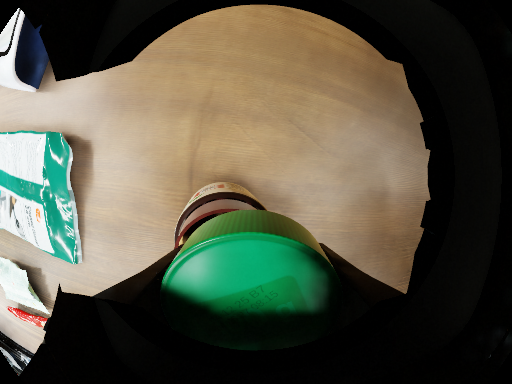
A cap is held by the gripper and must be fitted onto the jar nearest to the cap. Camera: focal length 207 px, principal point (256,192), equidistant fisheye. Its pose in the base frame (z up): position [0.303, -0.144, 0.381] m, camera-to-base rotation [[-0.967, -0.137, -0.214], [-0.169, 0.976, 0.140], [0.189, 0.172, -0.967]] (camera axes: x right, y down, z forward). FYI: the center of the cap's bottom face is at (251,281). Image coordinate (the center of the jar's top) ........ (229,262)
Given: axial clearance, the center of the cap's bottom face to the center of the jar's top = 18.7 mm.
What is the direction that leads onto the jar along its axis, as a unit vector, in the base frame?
[0.00, 0.00, -1.00]
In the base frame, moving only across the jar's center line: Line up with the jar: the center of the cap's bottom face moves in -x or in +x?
+x
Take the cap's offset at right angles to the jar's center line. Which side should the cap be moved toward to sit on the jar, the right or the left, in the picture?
left
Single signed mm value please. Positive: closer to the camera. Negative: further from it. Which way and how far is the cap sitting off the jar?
-1.4
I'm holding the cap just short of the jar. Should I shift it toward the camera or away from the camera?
I should shift it toward the camera.
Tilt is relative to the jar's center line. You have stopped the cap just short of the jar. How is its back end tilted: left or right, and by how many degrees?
Left, 11°
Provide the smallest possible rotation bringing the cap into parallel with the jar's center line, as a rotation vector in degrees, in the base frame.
[2, -11, 0]
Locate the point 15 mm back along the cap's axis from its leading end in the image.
(251,302)
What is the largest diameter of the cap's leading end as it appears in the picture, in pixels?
147
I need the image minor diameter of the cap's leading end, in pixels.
120
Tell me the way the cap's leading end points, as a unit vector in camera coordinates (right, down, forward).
[0.00, -0.18, 0.98]
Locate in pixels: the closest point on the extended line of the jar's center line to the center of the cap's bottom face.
(232,283)
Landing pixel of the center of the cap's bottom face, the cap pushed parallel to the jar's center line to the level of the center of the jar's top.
(245,261)
